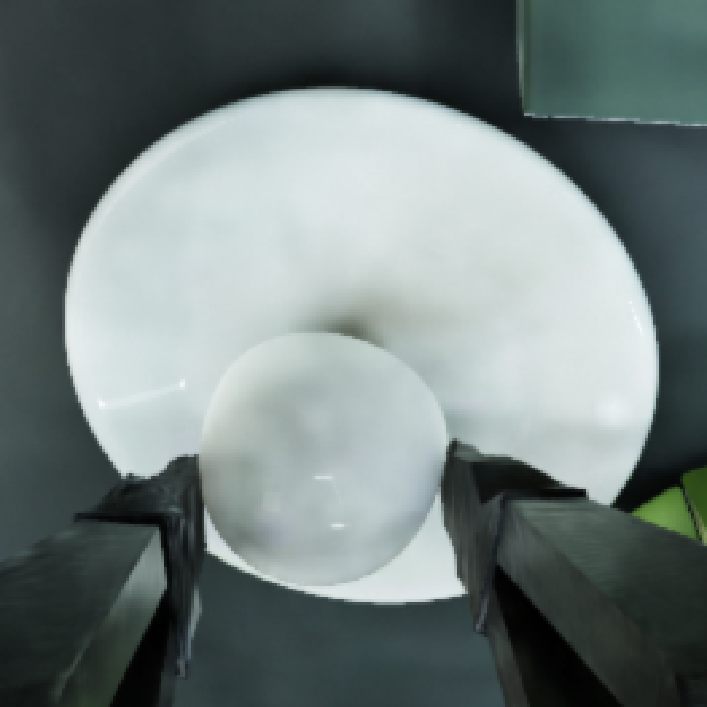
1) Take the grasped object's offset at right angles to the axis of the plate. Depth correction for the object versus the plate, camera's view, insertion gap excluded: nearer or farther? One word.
nearer

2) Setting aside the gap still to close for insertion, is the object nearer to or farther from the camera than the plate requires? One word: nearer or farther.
farther

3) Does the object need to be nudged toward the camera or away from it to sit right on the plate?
Toward it
